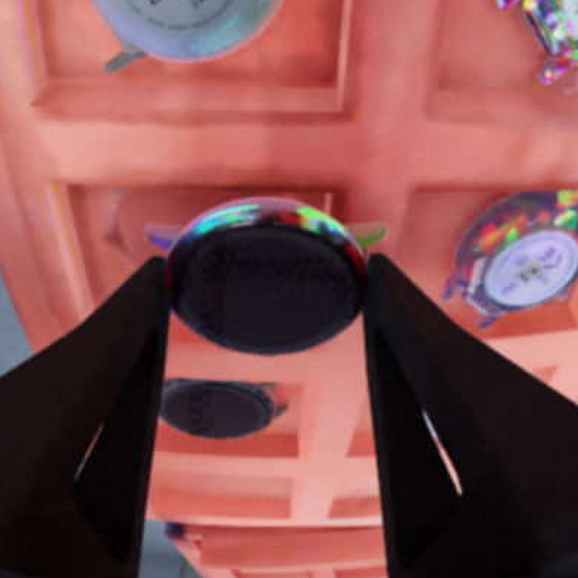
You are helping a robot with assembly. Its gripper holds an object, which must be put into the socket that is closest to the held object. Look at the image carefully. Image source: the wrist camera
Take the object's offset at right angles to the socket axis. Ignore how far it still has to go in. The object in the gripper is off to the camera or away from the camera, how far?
To the camera, 18.7 mm.
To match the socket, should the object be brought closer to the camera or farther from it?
Farther
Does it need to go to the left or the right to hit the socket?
left
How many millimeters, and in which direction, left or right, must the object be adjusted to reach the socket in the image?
17.7 mm, left
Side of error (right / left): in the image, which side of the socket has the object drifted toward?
Right
